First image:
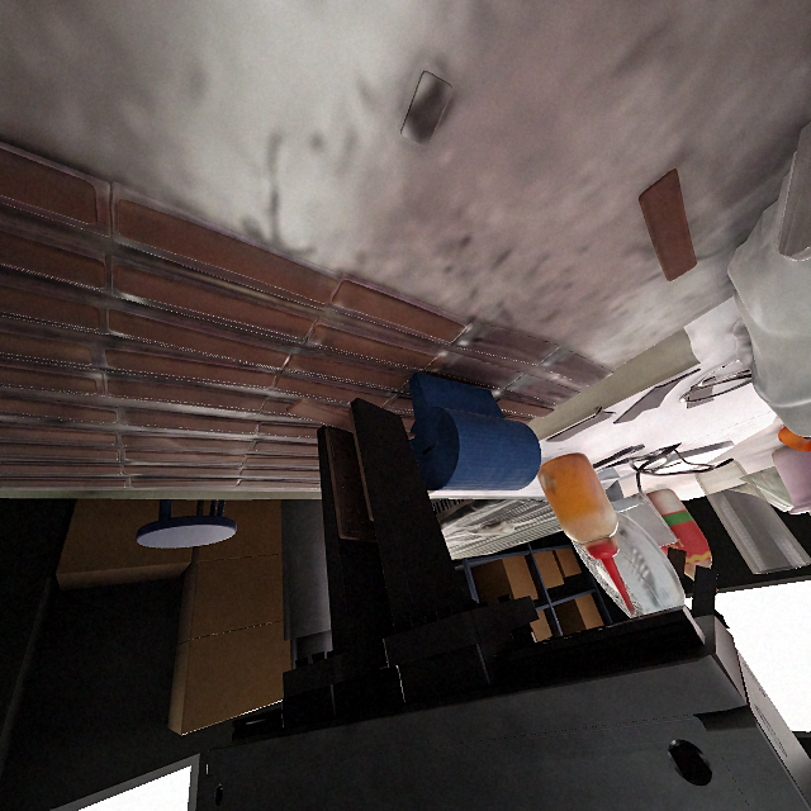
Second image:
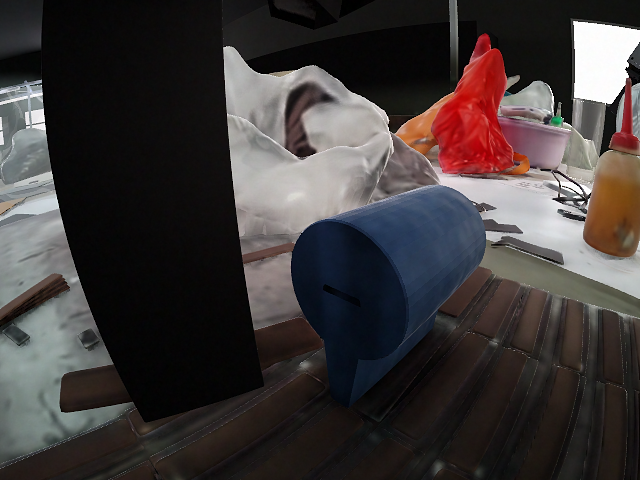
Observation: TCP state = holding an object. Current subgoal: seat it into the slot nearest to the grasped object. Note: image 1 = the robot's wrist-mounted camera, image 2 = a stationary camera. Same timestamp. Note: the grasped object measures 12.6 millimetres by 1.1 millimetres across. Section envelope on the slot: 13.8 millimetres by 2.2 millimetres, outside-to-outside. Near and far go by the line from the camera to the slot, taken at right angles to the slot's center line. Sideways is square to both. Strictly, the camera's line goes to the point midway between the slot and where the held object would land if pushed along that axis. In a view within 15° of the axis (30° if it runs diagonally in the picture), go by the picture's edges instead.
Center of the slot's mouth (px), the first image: (430,447)
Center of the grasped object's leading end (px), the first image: (407,440)
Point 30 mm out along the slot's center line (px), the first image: (379,443)
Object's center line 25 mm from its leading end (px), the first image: (371,429)
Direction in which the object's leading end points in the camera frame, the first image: [0.63, 0.27, 0.73]
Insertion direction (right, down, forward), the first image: [0.82, 0.14, 0.56]
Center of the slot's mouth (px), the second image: (341,294)
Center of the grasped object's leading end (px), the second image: (313,329)
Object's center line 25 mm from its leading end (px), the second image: (218,357)
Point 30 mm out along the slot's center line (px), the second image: (251,345)
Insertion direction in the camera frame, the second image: [0.70, -0.27, 0.66]
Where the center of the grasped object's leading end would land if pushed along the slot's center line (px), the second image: (345,309)
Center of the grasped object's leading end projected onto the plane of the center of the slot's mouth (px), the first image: (426,442)
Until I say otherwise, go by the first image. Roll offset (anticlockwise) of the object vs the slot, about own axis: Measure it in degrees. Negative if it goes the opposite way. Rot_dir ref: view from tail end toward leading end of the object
-5
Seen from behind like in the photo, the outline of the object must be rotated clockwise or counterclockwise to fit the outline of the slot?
counterclockwise
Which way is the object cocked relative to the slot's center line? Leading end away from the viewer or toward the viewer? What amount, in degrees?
Away, 15°
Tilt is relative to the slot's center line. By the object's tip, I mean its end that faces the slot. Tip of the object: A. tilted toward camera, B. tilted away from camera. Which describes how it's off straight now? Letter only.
B
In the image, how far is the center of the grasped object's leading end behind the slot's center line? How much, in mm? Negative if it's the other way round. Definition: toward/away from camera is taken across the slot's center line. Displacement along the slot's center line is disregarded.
3.5
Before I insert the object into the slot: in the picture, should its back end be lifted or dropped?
Dropped
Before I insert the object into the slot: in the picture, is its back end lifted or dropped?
Lifted
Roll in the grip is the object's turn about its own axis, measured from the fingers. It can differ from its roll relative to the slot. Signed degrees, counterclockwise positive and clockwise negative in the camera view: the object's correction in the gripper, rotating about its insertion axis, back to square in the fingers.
9°
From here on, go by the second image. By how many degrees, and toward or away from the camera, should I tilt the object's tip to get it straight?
11 degrees, away from the camera.
